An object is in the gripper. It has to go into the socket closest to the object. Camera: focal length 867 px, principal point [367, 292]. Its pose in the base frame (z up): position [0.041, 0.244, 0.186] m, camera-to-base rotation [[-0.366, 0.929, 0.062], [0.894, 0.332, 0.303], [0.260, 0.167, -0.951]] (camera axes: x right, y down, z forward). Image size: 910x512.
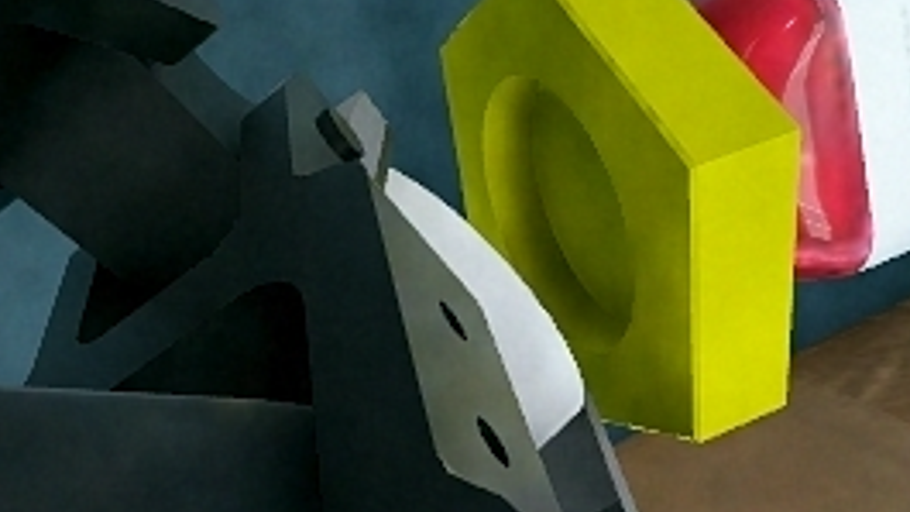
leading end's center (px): [460, 291]
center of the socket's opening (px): [549, 217]
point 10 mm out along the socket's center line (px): [487, 239]
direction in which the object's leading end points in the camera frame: [0.73, -0.65, 0.20]
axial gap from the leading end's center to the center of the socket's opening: 21 mm
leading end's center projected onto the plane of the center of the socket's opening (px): [601, 238]
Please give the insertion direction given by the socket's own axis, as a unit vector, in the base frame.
[-0.64, 0.77, 0.00]
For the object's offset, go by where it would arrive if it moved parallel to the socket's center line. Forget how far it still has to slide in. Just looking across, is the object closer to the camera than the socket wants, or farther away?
closer
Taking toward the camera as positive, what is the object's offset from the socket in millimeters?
13 mm
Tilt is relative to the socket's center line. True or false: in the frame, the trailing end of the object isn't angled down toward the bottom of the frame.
False
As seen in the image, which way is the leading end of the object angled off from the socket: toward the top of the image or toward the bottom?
top
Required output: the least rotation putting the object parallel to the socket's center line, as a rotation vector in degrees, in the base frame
[5, 4, -20]
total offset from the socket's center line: 14 mm
